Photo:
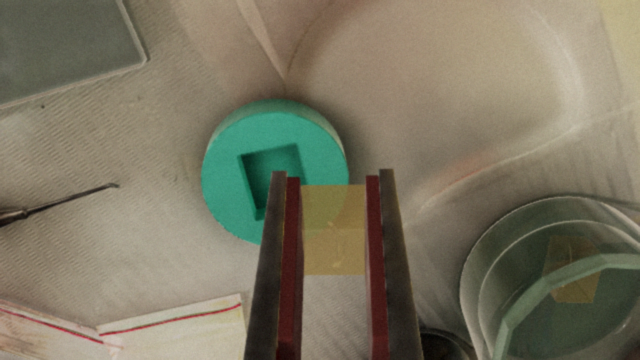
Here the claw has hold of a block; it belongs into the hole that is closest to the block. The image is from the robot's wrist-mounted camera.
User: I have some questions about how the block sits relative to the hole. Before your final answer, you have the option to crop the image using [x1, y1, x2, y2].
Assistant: [140, 10, 470, 340]
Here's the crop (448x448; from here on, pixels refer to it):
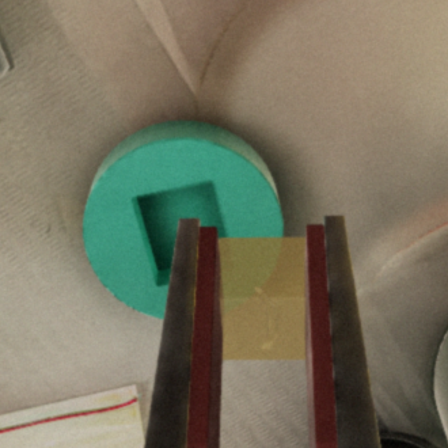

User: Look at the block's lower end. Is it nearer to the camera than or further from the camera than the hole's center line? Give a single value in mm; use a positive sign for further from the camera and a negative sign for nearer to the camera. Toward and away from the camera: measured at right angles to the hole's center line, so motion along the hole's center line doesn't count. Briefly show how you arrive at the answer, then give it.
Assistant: Leading end at (262, 270), hole at (183, 234)
Gap along the axis ≈ 30.5 mm
Pushed straight in, it lands at (252, 210)
Its miss has a component of 18.8 px nearer to the camera
Scale that way ≈ 4.08 px/mm
Offset = 18.8 / 4.08 = 4.6 mm
Final answer: -4.6

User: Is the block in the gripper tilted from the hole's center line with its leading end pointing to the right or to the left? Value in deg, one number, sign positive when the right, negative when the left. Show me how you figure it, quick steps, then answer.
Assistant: Leading end at (262, 270)
10 mm back along its center line: (263, 313)
If it were straight, that would be at (266, 294)
The difference has a component of 4.2 px to the left
At about 5.43 px/mm, that's 4.2 / 5.43 = 0.8 mm
Its tail end leans asin(0.8 / 10) = 5° that way, so its leading end points to the right
Final answer: 5

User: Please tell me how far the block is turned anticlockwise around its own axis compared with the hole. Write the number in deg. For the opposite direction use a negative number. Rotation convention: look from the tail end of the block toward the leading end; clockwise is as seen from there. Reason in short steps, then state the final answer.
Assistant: Across its leading end, its midline runs from (220, 270) to (305, 270)
Matched to the hole, that would run from (221, 275) to (304, 265)
So it's rolled about 11° clockwise
Final answer: -11

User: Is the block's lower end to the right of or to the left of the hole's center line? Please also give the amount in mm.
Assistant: 15.9 mm right

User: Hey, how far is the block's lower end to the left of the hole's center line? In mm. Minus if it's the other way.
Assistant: -15.9

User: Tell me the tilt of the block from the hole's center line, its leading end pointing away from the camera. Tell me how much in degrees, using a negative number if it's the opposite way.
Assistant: -26

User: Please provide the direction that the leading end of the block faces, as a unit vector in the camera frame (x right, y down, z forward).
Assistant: [0.00, -0.76, 0.65]

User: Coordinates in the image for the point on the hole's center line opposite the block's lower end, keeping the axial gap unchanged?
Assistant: (182, 297)
